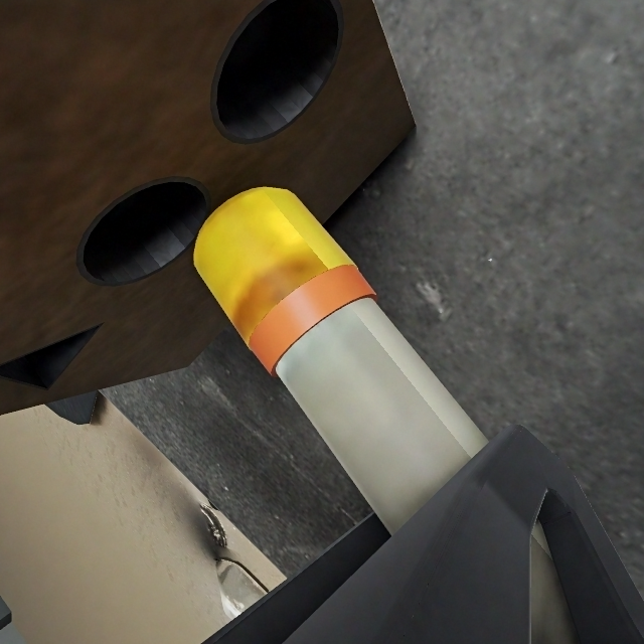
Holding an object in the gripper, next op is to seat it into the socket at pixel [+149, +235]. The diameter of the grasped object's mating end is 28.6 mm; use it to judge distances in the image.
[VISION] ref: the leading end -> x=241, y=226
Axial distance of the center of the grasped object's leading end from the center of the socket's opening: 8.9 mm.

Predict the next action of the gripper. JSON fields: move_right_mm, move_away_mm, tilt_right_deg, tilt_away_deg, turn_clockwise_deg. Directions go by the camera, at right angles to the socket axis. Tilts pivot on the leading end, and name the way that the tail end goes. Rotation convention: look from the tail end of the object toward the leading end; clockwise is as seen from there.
{"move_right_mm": -16.9, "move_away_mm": -6.5, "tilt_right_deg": 4, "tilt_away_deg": 4, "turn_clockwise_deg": 0}
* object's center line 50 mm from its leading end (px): x=375, y=402
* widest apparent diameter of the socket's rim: 140 px
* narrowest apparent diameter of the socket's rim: 77 px
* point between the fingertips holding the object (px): x=479, y=478
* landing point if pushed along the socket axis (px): x=218, y=200
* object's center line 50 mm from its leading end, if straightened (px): x=387, y=392
